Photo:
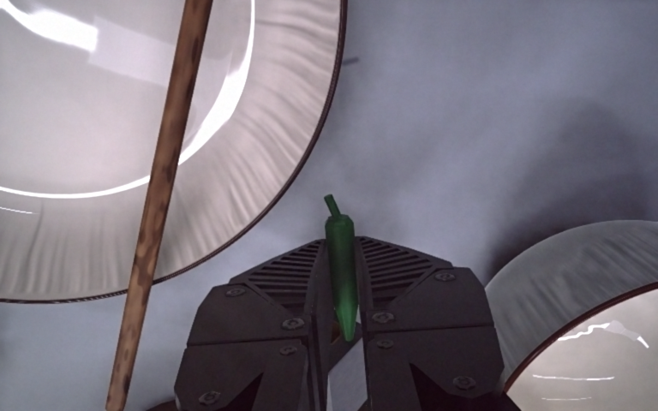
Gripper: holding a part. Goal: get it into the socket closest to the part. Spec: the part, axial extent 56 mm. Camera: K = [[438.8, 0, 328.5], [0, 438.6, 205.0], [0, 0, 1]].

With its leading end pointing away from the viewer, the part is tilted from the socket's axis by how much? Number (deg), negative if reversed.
-15
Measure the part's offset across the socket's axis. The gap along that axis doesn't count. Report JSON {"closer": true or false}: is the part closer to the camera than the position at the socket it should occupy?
{"closer": true}
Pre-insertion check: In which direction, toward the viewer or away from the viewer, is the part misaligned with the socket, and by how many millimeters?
Toward the viewer, 6.0 mm
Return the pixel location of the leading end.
(349, 339)
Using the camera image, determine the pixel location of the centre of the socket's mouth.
(323, 331)
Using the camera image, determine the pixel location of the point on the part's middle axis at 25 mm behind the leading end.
(343, 278)
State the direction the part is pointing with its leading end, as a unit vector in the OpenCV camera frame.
[0.09, 0.96, 0.26]
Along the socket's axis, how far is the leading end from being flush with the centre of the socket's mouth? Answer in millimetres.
0.8 mm
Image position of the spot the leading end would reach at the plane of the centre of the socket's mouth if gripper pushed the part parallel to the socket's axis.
(349, 341)
